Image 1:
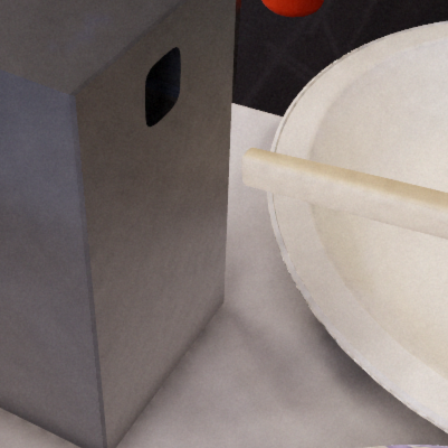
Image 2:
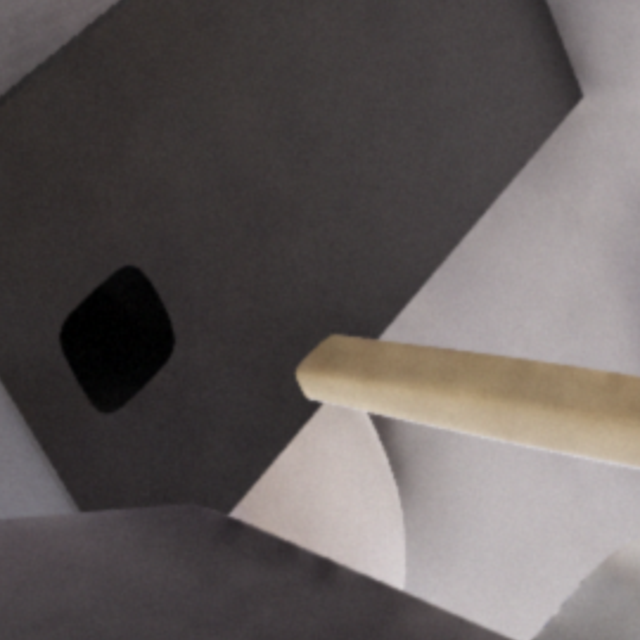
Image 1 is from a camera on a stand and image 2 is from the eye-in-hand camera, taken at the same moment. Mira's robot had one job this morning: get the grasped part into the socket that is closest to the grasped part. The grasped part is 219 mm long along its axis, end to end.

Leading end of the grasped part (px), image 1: [246, 165]
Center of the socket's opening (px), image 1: [163, 87]
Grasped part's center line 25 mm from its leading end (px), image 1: [418, 209]
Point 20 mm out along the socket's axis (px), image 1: [287, 131]
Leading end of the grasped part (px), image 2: [319, 366]
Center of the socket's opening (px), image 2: [119, 339]
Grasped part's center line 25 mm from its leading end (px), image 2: [563, 408]
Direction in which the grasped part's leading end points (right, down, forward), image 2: [-0.68, -0.02, 0.73]
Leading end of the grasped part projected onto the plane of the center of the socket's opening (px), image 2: [177, 351]
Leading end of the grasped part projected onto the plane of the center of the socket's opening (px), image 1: [146, 128]
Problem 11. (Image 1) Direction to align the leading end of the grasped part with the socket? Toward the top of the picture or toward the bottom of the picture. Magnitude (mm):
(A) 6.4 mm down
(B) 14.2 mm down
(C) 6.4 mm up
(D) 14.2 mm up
C
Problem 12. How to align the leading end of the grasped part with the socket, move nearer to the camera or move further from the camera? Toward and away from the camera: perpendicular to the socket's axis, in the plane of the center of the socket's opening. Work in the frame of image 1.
Further
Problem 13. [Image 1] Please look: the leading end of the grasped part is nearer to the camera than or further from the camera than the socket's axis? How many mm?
Nearer, 0.8 mm
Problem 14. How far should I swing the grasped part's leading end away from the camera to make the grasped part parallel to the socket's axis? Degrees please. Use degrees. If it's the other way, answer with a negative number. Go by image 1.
-2
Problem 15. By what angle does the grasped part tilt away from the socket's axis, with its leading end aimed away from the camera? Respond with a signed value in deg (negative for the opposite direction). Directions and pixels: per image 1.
+2
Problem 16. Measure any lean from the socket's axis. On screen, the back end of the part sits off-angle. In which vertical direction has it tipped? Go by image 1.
Up
